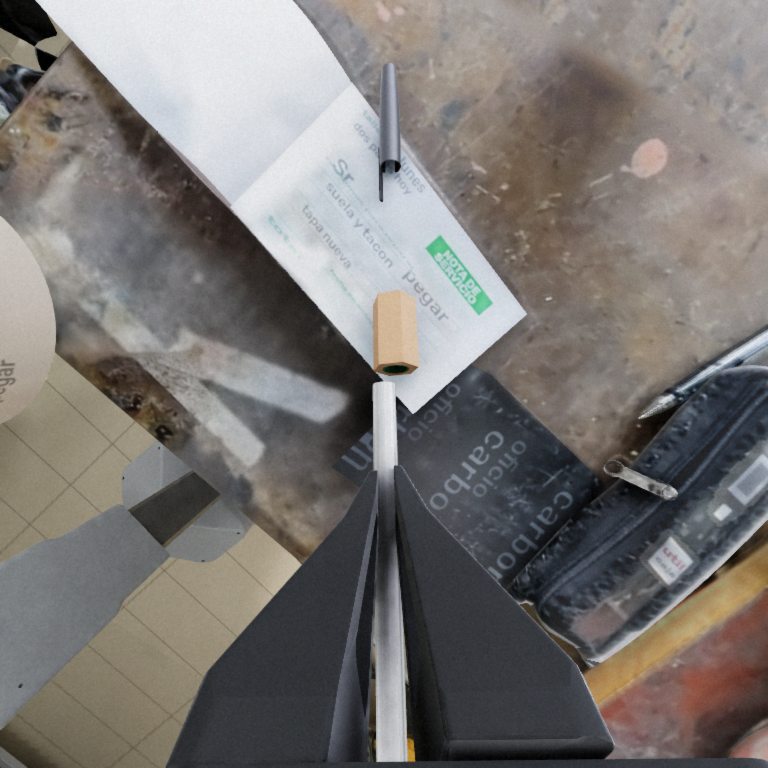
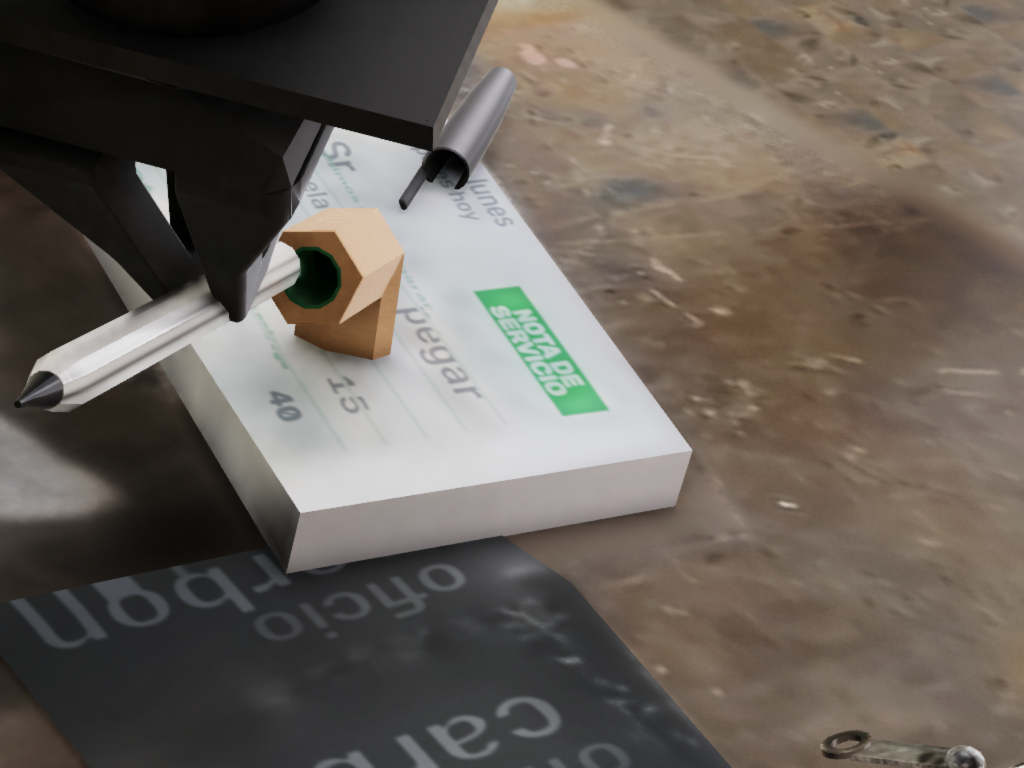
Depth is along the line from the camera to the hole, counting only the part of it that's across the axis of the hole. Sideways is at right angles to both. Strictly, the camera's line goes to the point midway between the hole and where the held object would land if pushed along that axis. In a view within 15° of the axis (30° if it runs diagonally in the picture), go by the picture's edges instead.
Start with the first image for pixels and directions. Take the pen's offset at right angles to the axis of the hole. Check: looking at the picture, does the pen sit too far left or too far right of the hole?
Too far left
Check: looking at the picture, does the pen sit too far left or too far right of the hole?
Too far left
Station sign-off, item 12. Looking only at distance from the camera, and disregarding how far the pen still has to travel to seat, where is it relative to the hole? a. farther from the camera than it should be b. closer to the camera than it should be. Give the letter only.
b
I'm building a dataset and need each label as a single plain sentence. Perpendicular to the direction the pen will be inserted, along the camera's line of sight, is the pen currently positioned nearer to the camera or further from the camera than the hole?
It is positioned nearer to the camera.
